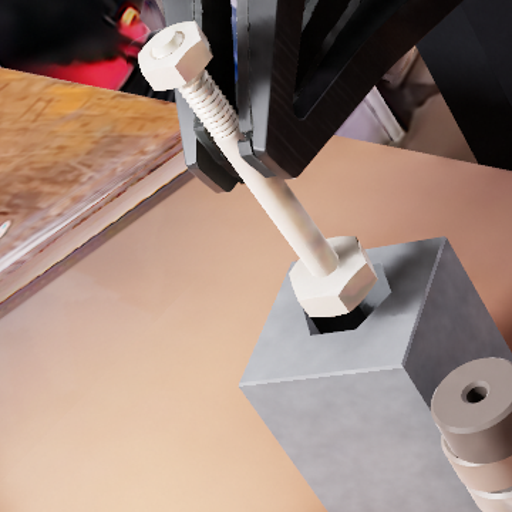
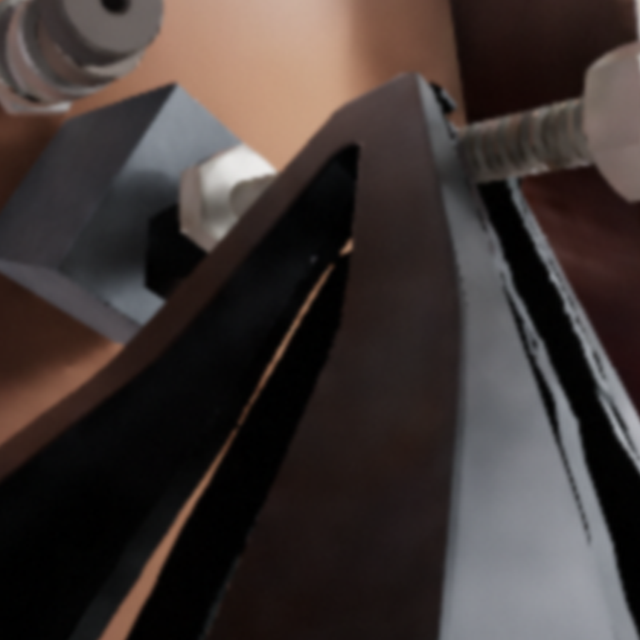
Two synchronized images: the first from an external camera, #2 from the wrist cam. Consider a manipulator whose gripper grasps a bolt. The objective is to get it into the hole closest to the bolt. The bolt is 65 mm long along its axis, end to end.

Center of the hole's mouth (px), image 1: x=345, y=298
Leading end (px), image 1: x=340, y=286
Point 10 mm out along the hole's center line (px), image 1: x=323, y=263
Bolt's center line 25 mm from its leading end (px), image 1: x=278, y=200
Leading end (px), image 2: x=221, y=205
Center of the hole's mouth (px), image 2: x=198, y=254
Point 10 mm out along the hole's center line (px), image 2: x=231, y=257
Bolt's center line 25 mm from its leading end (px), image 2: x=335, y=182
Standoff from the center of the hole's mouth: 8 mm
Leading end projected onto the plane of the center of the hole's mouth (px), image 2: x=194, y=206
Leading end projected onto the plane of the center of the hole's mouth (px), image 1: x=359, y=317

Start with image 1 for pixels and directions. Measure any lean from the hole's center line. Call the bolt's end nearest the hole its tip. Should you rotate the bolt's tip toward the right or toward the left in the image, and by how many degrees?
Toward the left, 3°

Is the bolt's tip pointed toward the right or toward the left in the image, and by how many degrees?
Toward the right, 3°

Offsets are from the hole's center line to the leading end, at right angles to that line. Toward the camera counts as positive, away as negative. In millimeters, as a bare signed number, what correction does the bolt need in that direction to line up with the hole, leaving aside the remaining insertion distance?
-8

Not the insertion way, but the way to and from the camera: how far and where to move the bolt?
8 mm farther from the camera

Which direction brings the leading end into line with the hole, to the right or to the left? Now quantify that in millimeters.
0 mm

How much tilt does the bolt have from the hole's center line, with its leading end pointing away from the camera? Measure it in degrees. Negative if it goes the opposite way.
6

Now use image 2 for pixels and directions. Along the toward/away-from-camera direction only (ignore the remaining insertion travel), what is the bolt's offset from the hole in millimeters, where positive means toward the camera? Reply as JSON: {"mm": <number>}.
{"mm": 1}
